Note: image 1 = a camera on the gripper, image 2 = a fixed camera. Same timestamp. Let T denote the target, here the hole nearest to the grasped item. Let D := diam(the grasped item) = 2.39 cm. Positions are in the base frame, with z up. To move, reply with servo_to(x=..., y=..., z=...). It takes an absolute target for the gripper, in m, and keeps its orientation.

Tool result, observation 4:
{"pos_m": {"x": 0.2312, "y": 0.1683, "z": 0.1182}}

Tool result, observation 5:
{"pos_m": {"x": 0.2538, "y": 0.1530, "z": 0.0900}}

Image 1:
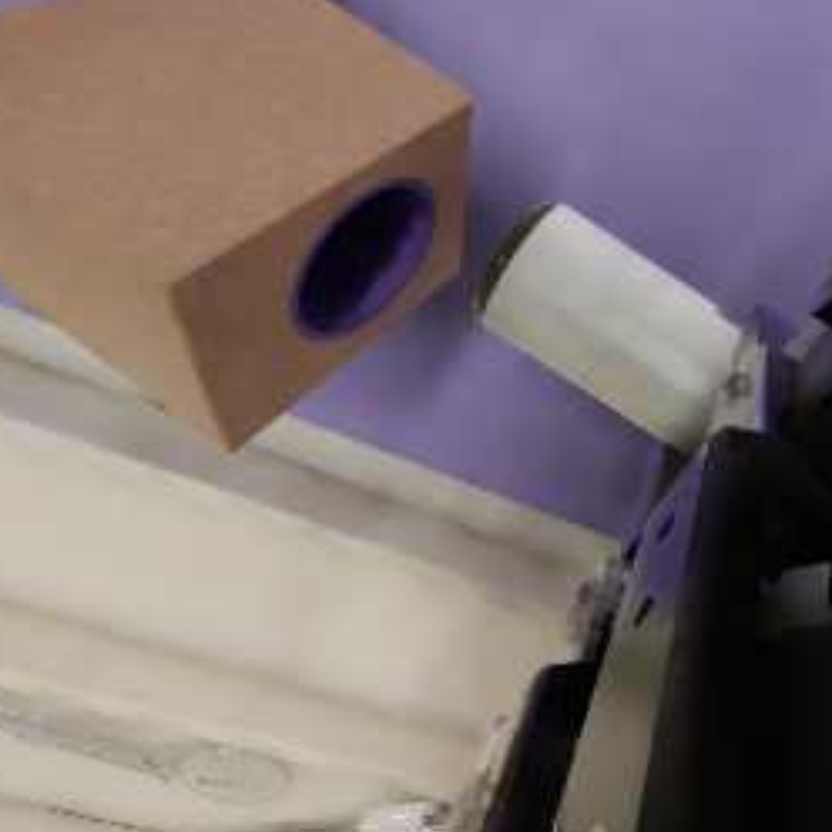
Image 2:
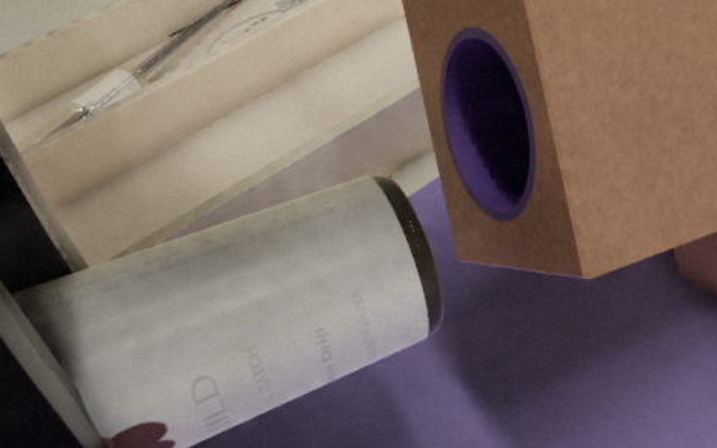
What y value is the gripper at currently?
0.1530 m
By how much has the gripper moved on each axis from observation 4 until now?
{"x": 0.0226, "y": -0.0153, "z": -0.0282}
